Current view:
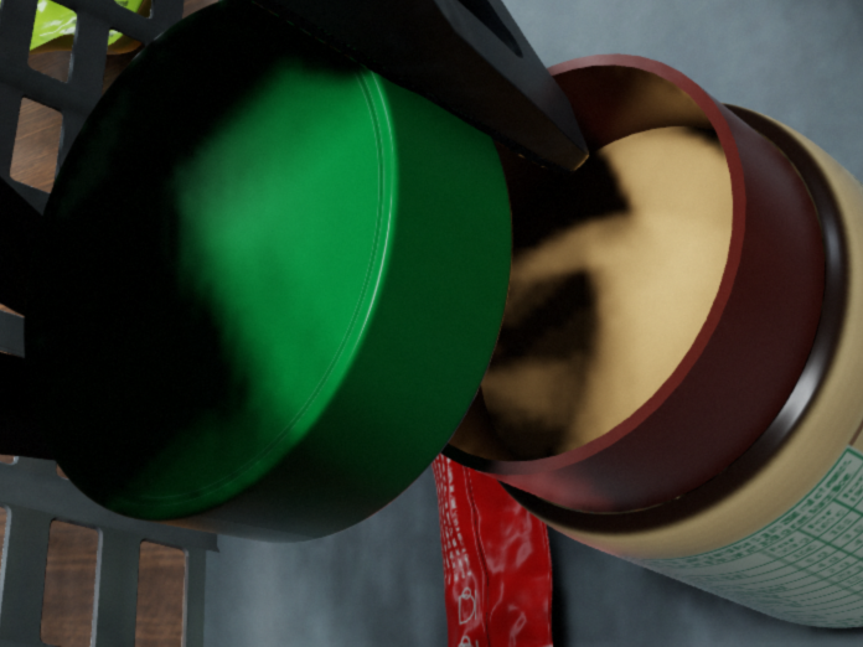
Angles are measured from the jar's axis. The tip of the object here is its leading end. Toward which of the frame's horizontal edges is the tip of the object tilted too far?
Toward the top edge
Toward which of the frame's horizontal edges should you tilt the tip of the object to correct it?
Toward the bottom edge
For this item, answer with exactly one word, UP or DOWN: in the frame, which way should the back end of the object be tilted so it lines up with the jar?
UP
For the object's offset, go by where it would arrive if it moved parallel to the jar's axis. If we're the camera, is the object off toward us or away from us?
away from us
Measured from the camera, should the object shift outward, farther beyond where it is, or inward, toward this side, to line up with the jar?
Inward
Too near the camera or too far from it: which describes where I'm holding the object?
Too far from it.
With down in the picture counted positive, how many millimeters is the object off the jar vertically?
18.2 mm
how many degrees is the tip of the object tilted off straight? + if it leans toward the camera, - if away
-8°
